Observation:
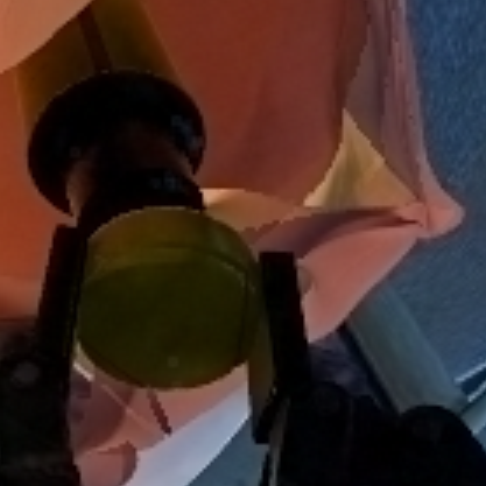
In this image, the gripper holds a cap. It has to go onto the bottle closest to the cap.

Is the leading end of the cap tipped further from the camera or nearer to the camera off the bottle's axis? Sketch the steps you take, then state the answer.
Leading end at [167, 278]
10 mm back along its center line: [167, 308]
If it were straight, that would be at [179, 311]
The difference has a component of 5.0 px nearer to the camera
At about 2.91 px/mm, that's 5.0 / 2.91 = 1.7 mm
Its tail end leans asin(1.7 / 10) = 10° that way, so its leading end points further from the camera
Answer: further

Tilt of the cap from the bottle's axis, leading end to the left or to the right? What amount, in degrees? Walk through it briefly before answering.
Leading end at [167, 278]
10 mm back along its center line: [167, 308]
If it were straight, that would be at [179, 311]
The difference has a component of 10.4 px to the left
At about 4.72 px/mm, that's 10.4 / 4.72 = 2.2 mm
Its tail end leans asin(2.2 / 10) = 13° that way, so its leading end points to the right
Answer: right, 13°

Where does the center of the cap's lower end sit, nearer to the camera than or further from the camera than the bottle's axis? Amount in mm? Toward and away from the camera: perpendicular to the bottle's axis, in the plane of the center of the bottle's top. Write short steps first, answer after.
Leading end at [167, 278], bottle at [142, 219]
Gap along the axis ≈ 24.8 mm
Pushed straight on, it lands at [141, 206]
Its miss has a component of 12.9 px nearer to the camera
Scale that way ≈ 2.91 px/mm
Offset = 12.9 / 2.91 = 4.4 mm
Answer: nearer, 4.4 mm
